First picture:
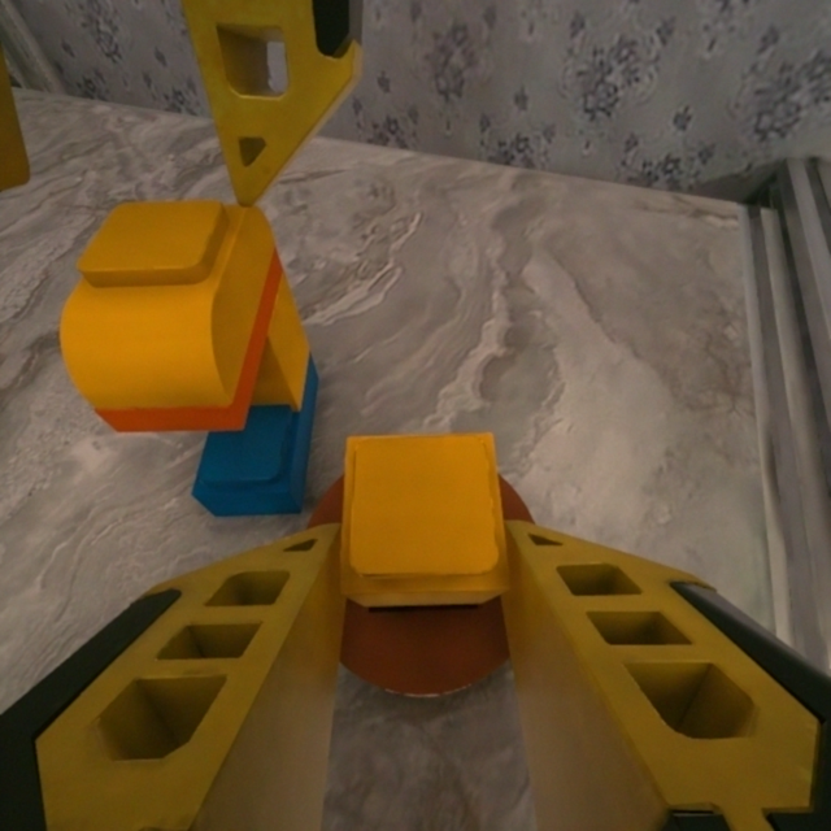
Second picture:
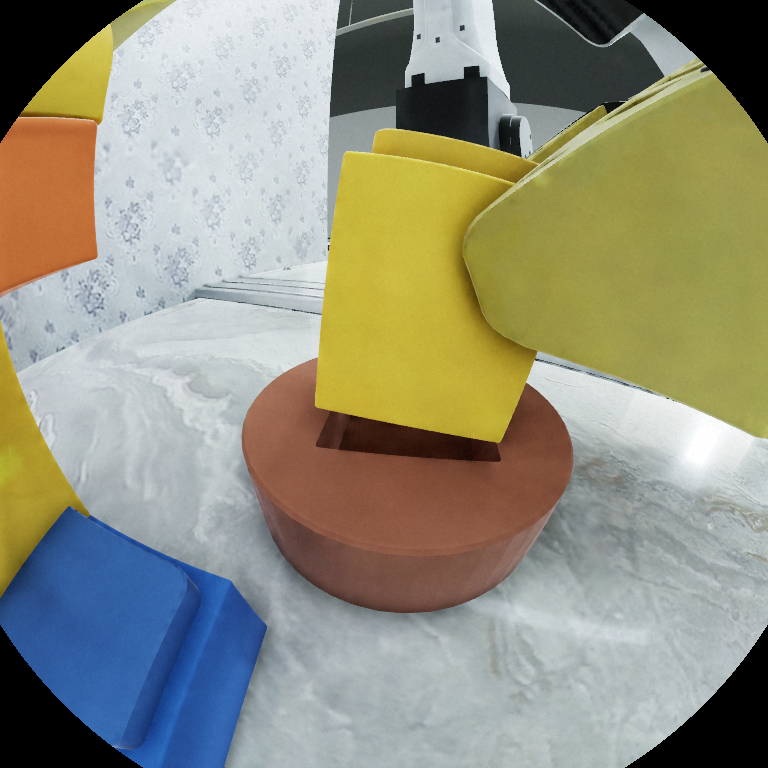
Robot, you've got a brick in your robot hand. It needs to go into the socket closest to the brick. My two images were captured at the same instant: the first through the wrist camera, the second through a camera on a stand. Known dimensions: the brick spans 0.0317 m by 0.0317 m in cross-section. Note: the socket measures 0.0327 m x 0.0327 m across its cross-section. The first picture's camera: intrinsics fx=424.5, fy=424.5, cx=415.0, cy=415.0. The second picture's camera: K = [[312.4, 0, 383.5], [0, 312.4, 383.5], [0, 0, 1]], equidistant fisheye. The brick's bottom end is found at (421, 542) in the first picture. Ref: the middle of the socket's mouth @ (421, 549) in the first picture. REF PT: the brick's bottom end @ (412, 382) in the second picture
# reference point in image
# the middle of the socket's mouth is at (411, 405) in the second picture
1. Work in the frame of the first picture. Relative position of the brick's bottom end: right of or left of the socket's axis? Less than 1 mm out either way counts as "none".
none
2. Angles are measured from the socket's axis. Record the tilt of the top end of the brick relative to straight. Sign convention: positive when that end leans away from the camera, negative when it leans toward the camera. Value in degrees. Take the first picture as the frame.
-7°
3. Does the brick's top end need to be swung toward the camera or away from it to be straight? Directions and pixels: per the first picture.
The top end needs to be swung away from the camera.
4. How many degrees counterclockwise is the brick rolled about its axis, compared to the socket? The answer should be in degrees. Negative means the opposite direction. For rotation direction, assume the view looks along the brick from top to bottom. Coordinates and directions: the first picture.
0
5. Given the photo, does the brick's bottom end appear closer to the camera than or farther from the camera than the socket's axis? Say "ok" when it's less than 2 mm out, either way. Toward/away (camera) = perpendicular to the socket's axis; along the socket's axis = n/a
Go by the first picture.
ok
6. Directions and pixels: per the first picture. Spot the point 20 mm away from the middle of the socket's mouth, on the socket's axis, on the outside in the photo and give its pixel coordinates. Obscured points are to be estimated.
(420, 525)
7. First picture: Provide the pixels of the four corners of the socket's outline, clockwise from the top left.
(366, 498), (471, 495), (484, 608), (362, 612)
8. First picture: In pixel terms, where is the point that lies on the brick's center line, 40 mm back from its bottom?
(422, 504)
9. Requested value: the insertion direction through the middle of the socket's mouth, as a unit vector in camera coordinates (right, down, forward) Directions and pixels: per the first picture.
[0.02, 0.57, 0.82]
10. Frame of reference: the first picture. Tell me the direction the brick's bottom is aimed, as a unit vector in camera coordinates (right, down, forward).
[0.01, 0.46, 0.89]
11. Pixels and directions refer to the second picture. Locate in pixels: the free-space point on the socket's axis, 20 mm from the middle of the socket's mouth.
(419, 313)
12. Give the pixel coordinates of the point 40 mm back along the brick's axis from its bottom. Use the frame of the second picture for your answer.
(456, 178)
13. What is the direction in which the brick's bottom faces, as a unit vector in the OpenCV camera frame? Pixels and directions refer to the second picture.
[-0.16, 0.86, 0.48]
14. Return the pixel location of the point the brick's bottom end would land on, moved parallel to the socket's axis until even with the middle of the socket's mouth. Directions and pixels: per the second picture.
(410, 405)
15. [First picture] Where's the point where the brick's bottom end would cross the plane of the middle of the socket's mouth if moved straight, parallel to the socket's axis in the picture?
(421, 548)
